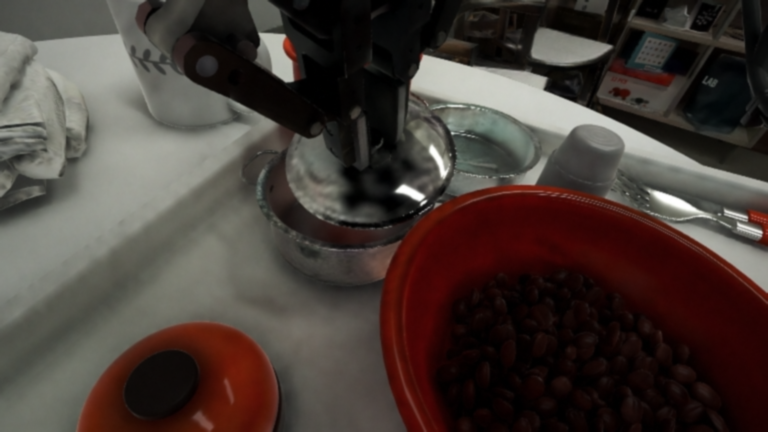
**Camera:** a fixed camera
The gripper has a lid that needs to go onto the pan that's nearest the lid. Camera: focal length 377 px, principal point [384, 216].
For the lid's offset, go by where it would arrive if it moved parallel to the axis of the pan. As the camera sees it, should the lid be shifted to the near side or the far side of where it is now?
the near side
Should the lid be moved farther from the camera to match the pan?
No
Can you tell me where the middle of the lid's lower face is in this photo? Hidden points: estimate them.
[370, 154]
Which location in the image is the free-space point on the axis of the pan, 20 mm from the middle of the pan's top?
[349, 153]
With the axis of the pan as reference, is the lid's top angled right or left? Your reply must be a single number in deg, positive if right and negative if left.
-9
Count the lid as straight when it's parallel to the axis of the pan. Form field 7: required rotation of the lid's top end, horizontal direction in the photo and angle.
Right, 9°
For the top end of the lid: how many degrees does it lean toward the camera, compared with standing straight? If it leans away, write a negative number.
+16°
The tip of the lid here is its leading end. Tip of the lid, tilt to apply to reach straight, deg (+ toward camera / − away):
16°
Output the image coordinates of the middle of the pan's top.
[348, 183]
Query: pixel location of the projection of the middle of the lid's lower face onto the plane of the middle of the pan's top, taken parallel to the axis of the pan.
[368, 181]
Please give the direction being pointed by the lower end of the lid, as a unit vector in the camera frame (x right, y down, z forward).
[0.06, 0.50, 0.87]
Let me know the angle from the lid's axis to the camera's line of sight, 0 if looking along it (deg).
39°
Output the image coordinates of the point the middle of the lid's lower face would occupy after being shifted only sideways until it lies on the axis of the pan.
[349, 156]
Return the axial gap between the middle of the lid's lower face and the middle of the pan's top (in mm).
18 mm
